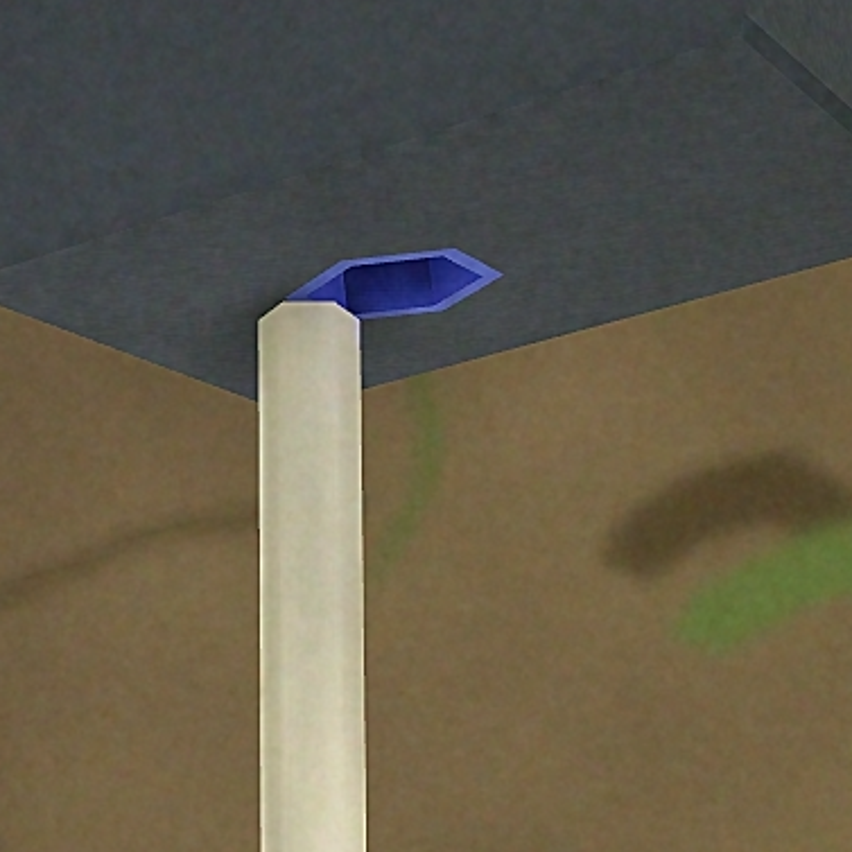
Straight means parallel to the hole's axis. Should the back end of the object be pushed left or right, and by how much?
Right, 6°
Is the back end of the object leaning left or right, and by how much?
Left, 6°
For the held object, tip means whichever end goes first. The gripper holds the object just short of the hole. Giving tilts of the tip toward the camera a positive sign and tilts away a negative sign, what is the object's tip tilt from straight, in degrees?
-6°
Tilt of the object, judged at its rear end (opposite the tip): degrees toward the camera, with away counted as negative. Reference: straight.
6°
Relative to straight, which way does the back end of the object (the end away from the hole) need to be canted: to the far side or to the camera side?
Far side
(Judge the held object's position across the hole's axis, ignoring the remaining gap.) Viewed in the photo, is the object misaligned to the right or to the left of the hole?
Left
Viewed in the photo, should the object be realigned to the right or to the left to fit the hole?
Right
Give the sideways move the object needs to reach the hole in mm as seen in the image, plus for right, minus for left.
+4.2 mm
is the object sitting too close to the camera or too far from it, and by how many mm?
too far from the camera, 1.7 mm
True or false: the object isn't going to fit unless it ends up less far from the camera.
True
